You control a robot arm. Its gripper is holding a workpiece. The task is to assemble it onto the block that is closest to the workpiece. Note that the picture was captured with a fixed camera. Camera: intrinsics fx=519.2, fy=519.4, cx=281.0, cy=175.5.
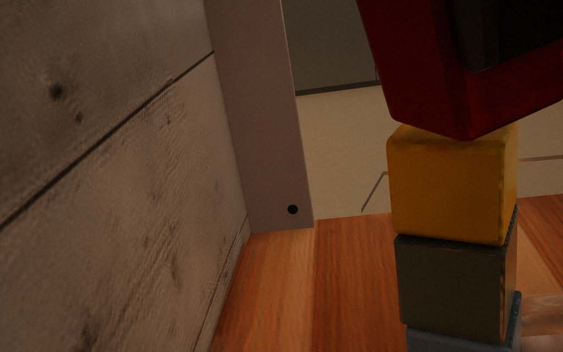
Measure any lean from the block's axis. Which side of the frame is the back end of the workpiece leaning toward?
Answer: Left
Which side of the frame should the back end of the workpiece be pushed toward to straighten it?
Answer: Right
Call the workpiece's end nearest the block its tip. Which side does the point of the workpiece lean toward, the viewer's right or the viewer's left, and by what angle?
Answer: The viewer's right, 7°
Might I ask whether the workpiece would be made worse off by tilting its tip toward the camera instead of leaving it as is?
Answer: No
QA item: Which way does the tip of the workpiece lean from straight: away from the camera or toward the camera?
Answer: The tip leans 21° away from the camera.
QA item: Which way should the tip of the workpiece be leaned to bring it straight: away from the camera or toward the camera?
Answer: The tip should be leaned 21° toward the camera.
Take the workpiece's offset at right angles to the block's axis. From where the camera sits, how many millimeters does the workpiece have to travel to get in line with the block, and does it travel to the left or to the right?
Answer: 5 mm, to the left
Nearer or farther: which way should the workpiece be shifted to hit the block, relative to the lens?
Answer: Farther
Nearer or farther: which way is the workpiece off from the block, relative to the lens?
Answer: Nearer
